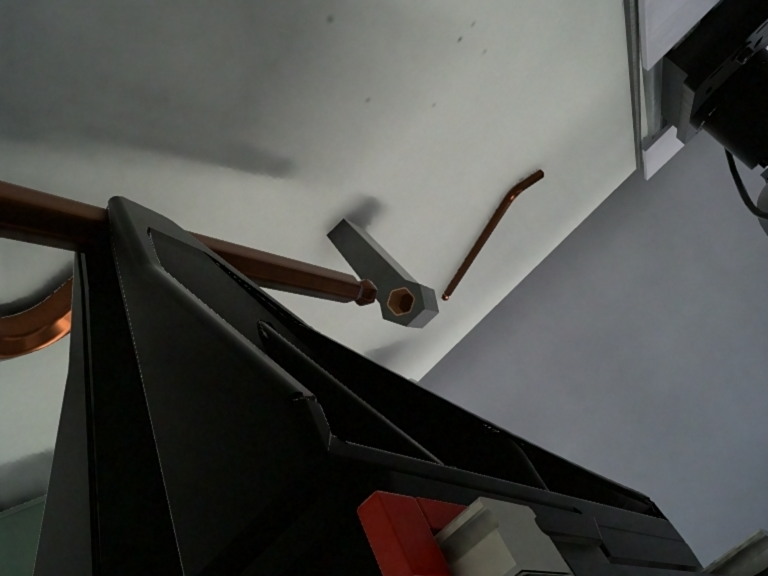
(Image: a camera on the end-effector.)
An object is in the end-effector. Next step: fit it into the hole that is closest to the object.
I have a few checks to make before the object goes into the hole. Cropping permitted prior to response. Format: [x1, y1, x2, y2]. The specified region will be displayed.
[320, 240, 460, 380]
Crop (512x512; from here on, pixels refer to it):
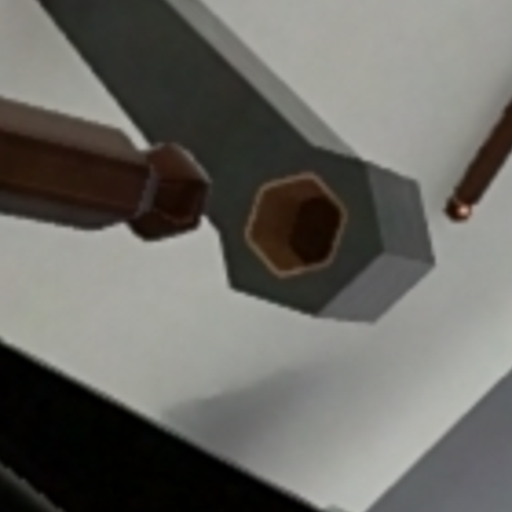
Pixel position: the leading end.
(184, 198)
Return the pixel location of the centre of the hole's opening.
(295, 224)
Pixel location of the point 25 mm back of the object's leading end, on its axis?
(21, 159)
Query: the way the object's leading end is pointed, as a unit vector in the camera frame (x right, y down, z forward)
[0.48, 0.13, 0.87]
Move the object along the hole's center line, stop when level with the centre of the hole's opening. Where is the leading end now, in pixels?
(324, 234)
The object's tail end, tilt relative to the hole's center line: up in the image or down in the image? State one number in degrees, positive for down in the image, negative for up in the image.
-2.9
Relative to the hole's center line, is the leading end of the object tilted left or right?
right
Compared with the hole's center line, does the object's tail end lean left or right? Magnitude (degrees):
left, 12.5°
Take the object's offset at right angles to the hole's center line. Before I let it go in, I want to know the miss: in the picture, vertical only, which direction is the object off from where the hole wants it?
Down
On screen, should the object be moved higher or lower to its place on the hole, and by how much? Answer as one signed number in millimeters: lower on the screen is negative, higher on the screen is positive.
+1 mm
